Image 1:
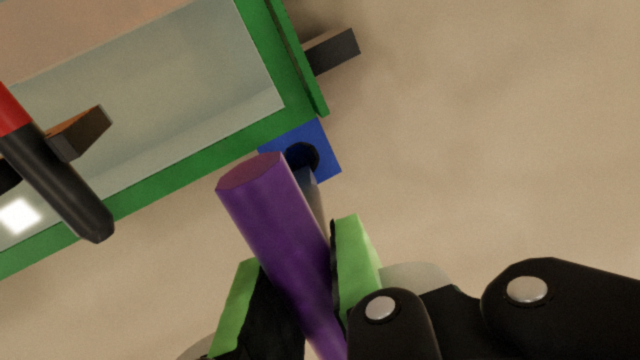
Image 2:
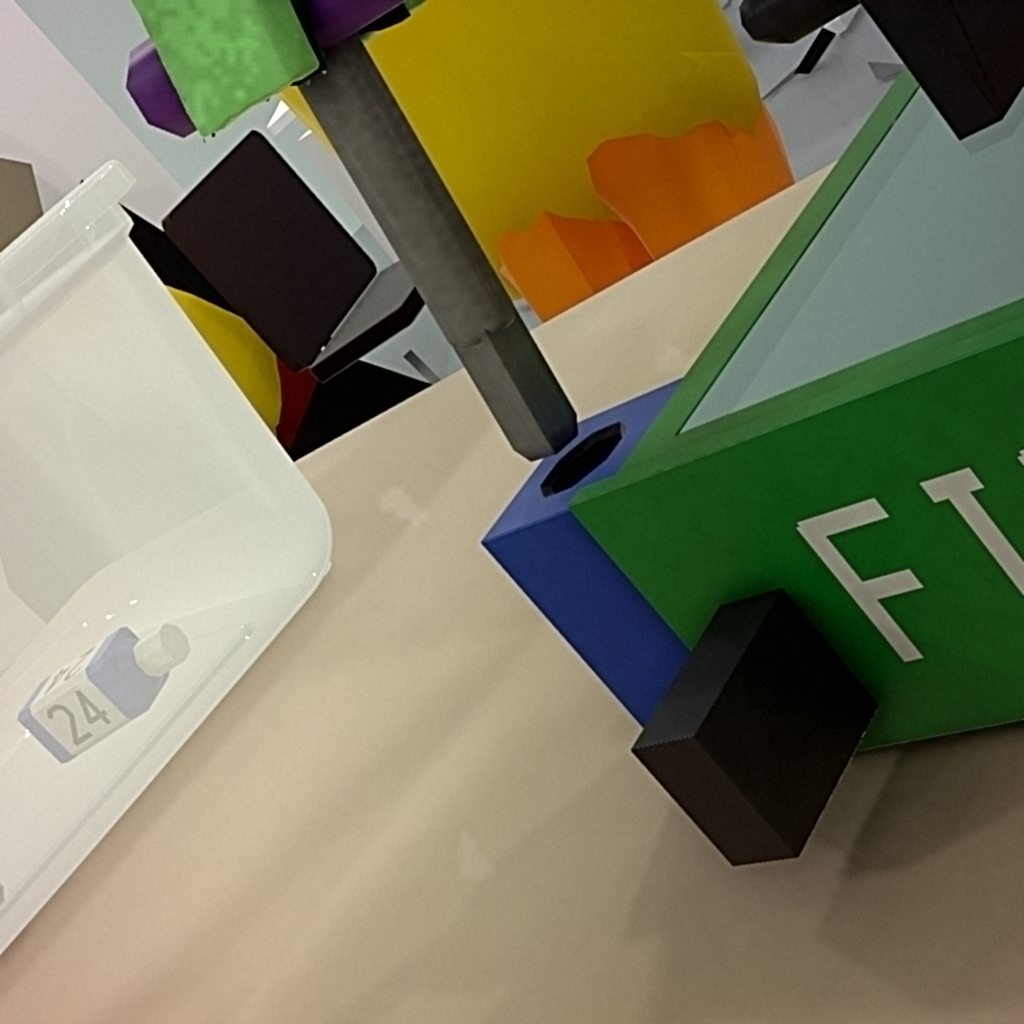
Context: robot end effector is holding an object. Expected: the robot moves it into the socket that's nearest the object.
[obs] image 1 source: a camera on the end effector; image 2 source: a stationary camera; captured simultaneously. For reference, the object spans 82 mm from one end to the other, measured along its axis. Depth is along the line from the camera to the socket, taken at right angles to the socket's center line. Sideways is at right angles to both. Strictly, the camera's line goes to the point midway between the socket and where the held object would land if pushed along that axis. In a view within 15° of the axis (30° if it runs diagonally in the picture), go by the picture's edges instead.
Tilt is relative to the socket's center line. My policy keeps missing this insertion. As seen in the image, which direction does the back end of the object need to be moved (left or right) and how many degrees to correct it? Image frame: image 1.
Right, 9 degrees
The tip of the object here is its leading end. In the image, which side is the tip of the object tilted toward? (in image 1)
Right
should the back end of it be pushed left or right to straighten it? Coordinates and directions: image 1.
right
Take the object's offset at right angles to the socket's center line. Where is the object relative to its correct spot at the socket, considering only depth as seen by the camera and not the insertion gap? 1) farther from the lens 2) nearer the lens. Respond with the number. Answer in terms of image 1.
1
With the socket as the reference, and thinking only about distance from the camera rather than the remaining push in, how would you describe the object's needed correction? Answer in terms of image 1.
Closer to the camera
